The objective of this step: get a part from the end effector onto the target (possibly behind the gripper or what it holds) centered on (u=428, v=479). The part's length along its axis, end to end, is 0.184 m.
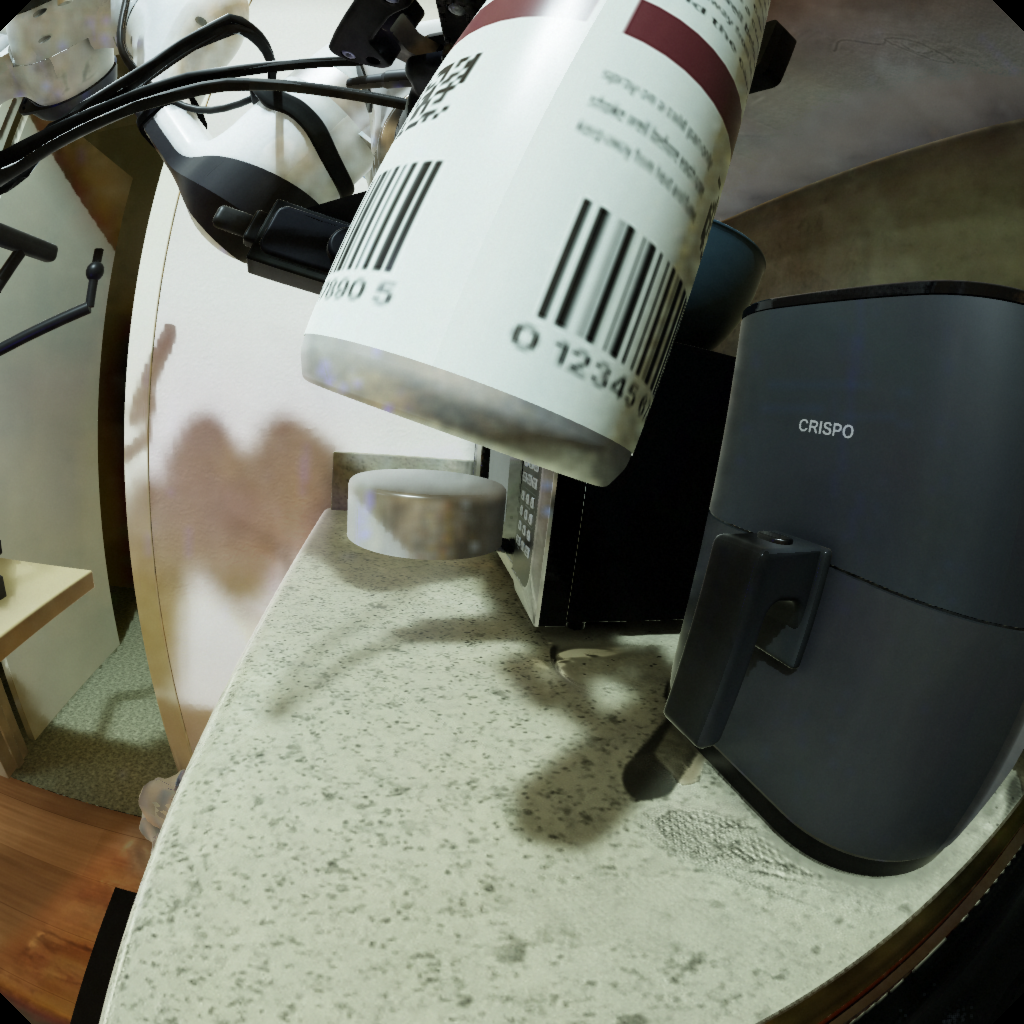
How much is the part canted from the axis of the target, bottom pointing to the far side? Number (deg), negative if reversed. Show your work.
If it were straight, the part would be seen about 87° from end-on
It's seen about 89° from end-on
Its top leans 89 - 87 = 2° to the far side, so its bottom points to the near side
Answer: -2

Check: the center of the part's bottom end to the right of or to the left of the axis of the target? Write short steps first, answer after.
Bottom at [455, 430], target at [428, 479]
Gap along the axis ≈ 8.5 mm
Pushed straight on, it lands at [450, 484]
Its miss has a component of 22.3 px right
Scale that way ≈ 6.22 px/mm
Offset = 22.3 / 6.22 = 3.6 mm
Answer: Right

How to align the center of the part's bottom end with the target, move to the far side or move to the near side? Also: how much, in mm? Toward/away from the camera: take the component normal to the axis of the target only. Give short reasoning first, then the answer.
Bottom at [455, 430], target at [428, 479]
Gap along the axis ≈ 8.5 mm
Pushed straight on, it lands at [450, 484]
Its miss has a component of 3.5 px to the near side
Scale that way ≈ 1.0 px/mm
Offset = 3.5 / 1.0 = 3.5 mm
Answer: Far side, 3.5 mm

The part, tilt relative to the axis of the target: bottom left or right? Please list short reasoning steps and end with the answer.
Bottom at [455, 430]
50 mm back along its center line: [564, 162]
If it were straight, that would be at [491, 140]
The difference has a component of 76.6 px right
At about 5.98 px/mm, that's 76.6 / 5.98 = 12.8 mm
Its top leans asin(12.8 / 50) = 15° that way, so its bottom points left
Answer: Left

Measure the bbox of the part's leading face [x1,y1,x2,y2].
[299, 377, 609, 489]

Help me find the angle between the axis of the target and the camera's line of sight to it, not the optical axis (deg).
81°

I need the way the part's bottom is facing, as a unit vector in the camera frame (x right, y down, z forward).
[-0.35, 0.93, 0.14]

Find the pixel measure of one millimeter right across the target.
6.1

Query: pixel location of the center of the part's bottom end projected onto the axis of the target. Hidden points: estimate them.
[432, 427]
